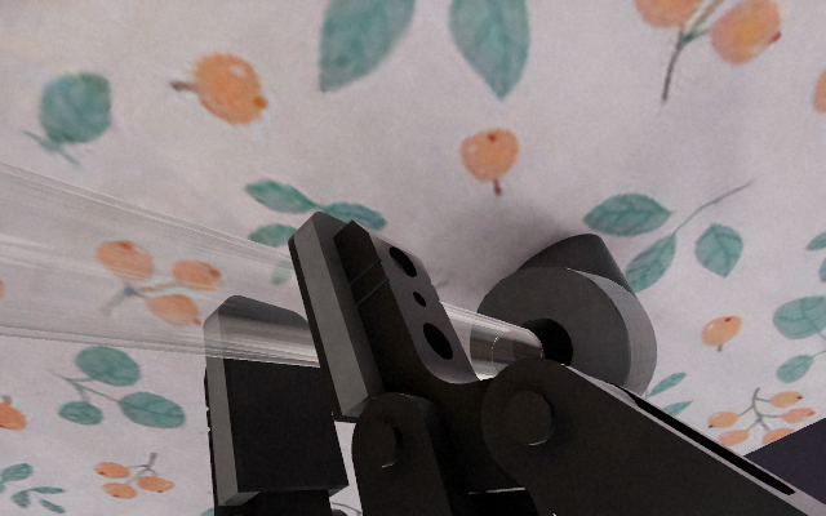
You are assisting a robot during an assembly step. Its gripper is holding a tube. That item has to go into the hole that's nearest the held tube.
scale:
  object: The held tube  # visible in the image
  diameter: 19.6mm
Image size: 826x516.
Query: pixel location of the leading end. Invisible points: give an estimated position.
[516, 356]
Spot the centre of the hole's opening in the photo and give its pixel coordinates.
[541, 349]
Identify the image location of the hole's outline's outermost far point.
[512, 352]
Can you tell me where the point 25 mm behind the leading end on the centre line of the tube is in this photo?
[480, 349]
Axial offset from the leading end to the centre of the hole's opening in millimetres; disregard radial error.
8 mm
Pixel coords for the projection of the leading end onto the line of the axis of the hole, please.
[531, 350]
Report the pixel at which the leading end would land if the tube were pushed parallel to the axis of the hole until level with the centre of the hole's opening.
[527, 355]
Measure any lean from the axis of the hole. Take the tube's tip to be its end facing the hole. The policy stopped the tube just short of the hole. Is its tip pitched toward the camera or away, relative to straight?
Its tip is pitched away from the camera.
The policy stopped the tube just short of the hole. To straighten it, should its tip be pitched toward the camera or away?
Its tip should be pitched toward the camera.
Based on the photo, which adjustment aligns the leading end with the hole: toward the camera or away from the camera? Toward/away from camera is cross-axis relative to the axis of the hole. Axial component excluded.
toward
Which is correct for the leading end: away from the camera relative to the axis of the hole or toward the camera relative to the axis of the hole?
away
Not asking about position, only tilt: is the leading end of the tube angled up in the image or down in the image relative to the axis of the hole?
down
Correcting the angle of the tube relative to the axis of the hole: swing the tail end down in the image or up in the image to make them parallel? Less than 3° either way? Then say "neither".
down
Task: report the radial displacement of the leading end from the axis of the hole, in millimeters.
6 mm
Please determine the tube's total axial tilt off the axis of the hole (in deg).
8°
